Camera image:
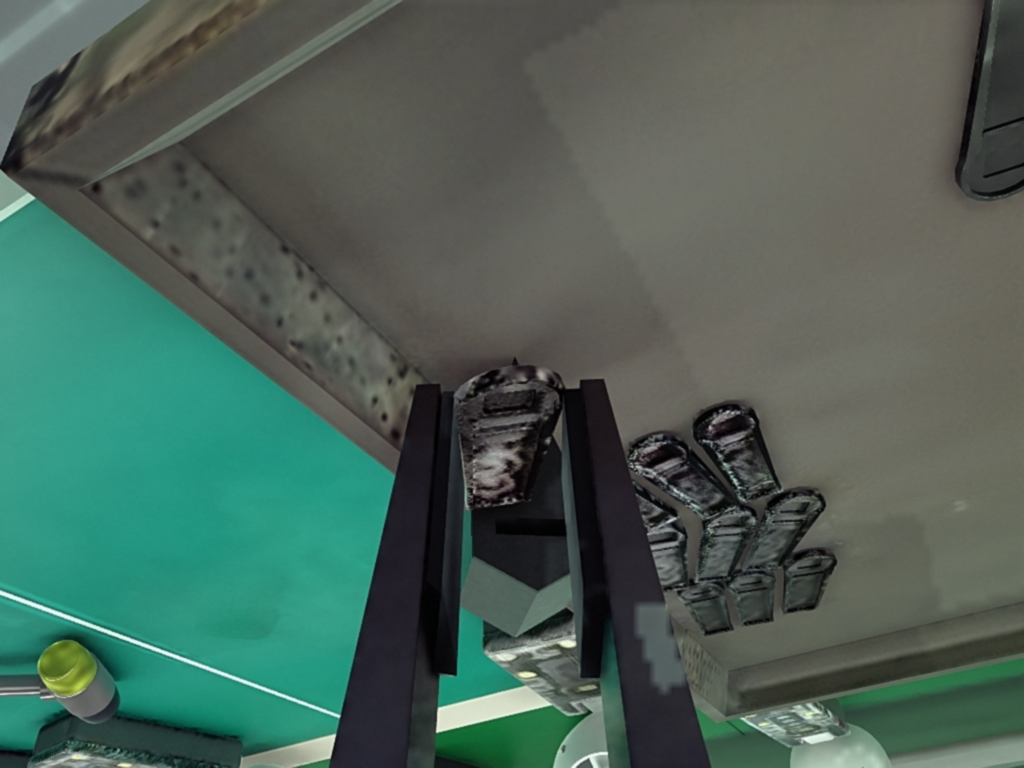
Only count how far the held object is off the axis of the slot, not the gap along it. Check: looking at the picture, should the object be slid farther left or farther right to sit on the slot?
Farther right
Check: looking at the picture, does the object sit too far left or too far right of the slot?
Too far left
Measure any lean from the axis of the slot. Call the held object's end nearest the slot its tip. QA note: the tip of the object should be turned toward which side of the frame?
Left
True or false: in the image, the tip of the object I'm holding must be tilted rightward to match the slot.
False
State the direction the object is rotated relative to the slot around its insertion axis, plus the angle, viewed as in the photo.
counterclockwise, 8°
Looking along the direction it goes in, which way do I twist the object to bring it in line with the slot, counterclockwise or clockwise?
Twist it 8° clockwise.
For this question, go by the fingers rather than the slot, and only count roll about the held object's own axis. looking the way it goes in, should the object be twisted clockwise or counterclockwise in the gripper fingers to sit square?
clockwise
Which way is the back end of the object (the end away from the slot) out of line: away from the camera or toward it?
Toward it
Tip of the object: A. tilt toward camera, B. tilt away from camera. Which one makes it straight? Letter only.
A
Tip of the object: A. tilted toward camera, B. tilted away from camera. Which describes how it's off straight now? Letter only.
B
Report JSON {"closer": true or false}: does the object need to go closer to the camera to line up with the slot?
{"closer": true}
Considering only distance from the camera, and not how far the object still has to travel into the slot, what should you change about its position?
Move it closer to the camera
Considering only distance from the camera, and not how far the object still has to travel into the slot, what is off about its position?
It is too far from the camera
